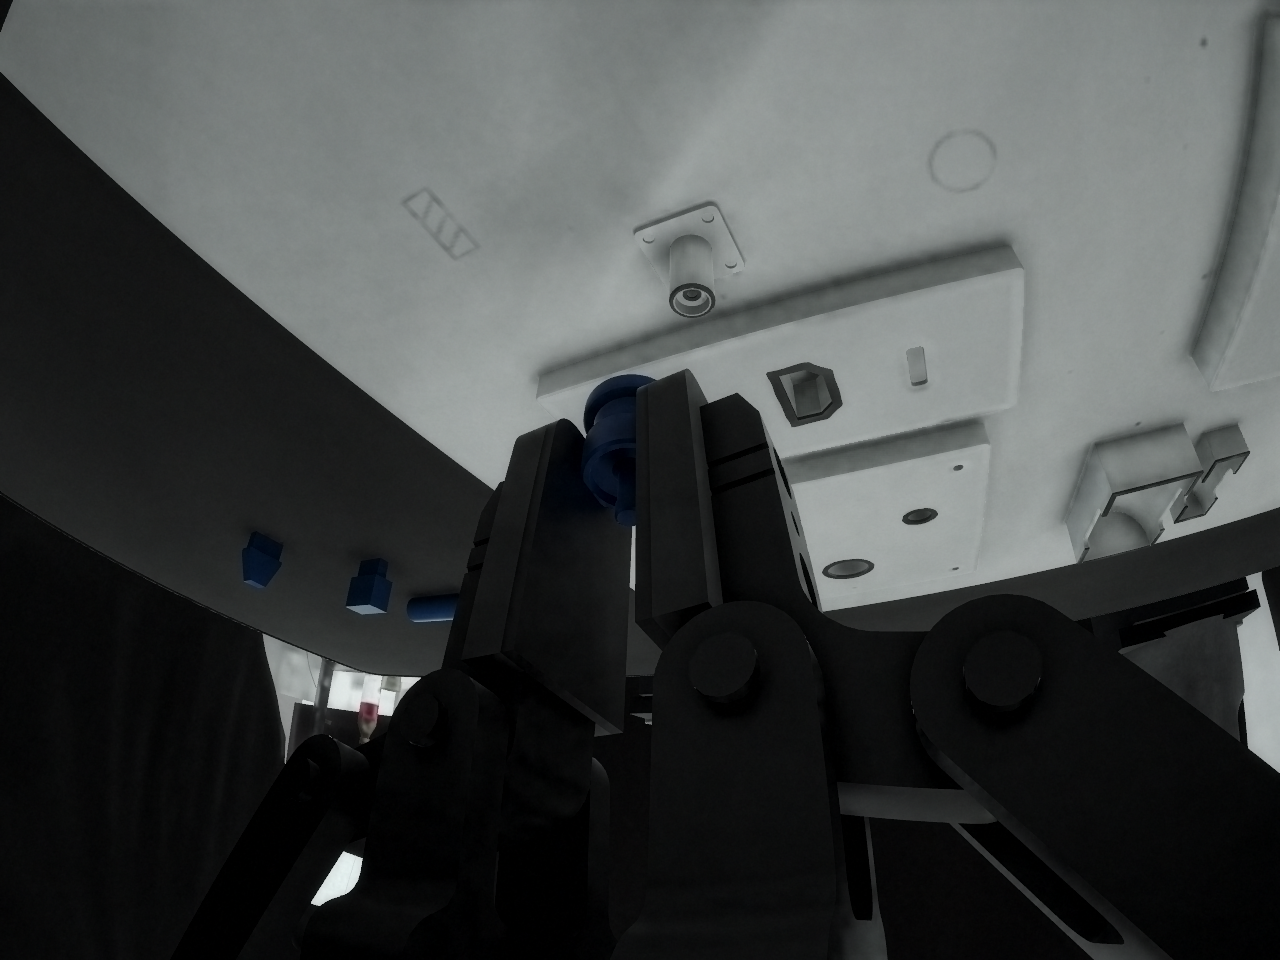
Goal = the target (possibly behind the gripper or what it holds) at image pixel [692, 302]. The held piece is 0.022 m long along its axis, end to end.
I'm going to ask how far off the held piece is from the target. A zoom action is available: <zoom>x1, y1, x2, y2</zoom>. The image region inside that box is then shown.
<zoom>470, 170, 870, 570</zoom>
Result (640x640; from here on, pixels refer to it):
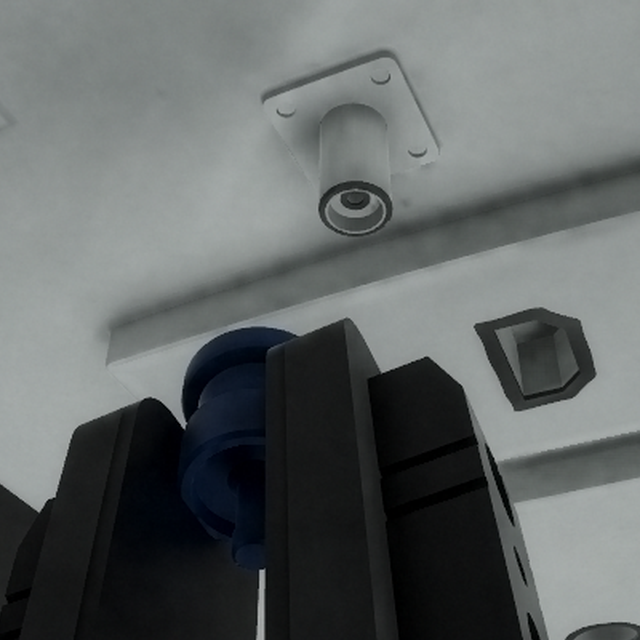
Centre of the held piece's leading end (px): (260, 387)
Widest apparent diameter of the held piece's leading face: 152 px
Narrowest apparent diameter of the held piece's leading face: 122 px
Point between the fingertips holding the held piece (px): (261, 501)
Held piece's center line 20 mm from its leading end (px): (252, 536)
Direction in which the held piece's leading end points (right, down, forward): [0.02, -0.68, 0.74]
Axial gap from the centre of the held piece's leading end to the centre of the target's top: 26 mm
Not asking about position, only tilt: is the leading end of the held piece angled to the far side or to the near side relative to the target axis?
Far side
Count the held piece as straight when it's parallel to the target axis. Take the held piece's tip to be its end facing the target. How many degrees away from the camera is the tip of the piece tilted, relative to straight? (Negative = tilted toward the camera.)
17°
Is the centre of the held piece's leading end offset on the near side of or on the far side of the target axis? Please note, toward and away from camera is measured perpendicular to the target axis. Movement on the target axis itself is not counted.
Near side
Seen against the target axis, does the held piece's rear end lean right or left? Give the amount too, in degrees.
Right, 1 degree
